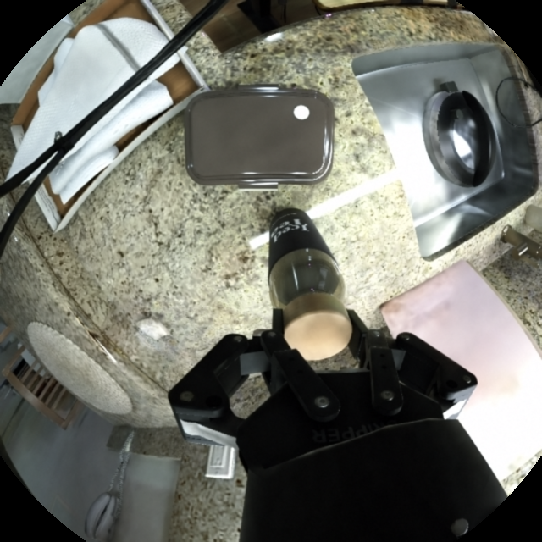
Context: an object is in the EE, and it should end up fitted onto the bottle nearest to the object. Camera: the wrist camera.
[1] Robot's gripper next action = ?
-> It's lined up and straight, so guide it straight on.
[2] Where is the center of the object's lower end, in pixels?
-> (313, 318)
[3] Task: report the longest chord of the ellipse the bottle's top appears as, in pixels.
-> 53
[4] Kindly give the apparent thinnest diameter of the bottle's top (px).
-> 41
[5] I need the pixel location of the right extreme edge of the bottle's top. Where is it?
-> (338, 307)
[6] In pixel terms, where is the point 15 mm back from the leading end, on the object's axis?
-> (316, 332)
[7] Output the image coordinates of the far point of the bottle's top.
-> (317, 332)
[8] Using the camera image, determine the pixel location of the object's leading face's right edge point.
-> (346, 311)
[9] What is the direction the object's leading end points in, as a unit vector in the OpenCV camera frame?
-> [0.03, -0.49, 0.87]
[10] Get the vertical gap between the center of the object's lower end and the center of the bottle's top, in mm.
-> 4.9
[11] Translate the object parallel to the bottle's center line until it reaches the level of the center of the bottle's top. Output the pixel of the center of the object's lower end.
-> (312, 314)
